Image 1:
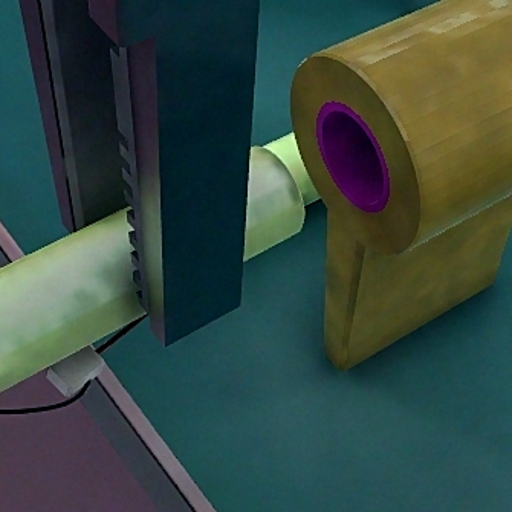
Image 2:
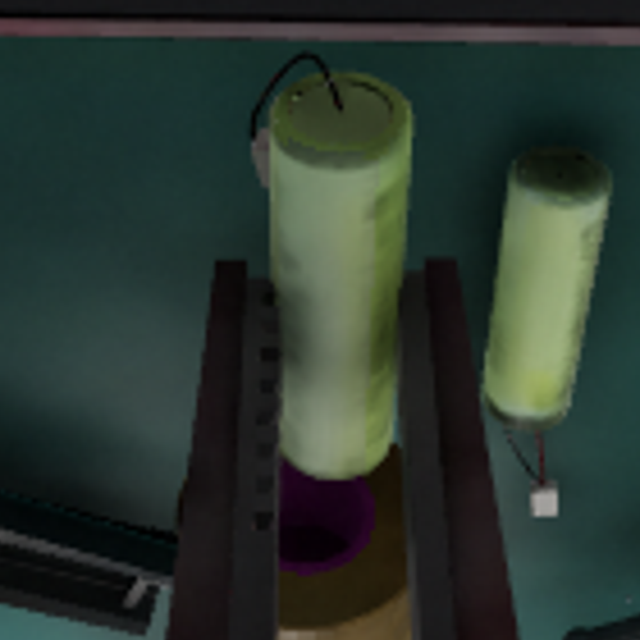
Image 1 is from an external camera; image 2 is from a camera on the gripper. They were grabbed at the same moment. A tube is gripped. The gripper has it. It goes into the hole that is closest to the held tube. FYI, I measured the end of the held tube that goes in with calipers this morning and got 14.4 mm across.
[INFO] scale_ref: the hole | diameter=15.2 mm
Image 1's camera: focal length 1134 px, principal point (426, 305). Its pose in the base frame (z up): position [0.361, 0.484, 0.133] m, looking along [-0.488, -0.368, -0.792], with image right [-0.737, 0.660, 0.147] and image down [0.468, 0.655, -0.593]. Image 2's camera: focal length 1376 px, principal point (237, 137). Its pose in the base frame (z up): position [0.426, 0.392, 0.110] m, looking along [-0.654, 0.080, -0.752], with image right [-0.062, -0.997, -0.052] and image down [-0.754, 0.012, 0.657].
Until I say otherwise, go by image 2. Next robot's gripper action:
Move the tube 3.4 mm left and 3.6 mm to the near side. Then slide it straight in.
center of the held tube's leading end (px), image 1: (280, 187)
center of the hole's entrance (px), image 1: (352, 158)
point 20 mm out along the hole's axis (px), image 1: (241, 211)
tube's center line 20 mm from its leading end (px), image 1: (166, 245)
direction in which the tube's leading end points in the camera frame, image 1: [0.76, -0.46, 0.45]
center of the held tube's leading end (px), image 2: (333, 437)
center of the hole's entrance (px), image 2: (304, 510)
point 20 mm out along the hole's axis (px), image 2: (305, 412)
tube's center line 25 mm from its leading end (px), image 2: (336, 296)
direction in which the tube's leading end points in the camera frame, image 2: [0.03, 0.77, 0.63]
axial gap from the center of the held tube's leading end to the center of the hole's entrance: 10.5 mm
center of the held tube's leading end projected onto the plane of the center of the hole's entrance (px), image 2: (331, 487)
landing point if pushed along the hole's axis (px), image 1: (336, 160)
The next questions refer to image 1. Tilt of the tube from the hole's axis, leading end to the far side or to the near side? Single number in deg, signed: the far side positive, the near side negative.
-1
